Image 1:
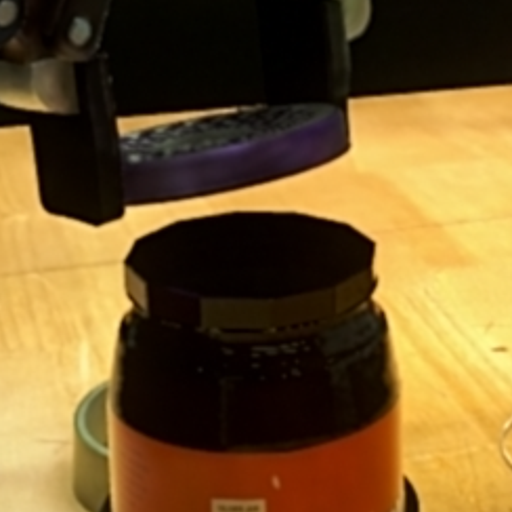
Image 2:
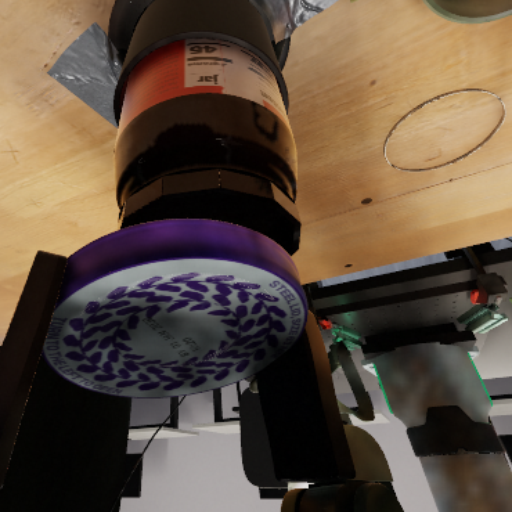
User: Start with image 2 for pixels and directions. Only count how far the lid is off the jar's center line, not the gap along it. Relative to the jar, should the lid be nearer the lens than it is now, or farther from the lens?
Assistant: Farther

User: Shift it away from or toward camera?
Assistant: Away

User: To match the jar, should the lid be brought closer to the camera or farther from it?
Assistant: Farther

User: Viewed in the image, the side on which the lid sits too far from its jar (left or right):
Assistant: Left

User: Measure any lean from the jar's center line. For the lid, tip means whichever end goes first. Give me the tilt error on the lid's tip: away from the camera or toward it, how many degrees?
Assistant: Away from the camera, 11°

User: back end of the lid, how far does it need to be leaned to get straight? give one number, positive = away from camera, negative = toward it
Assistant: +11°

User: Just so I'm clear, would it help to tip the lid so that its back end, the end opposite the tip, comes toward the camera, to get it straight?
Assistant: No

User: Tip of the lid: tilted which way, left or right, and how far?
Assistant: 6° to the left

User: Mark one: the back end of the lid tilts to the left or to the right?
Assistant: right
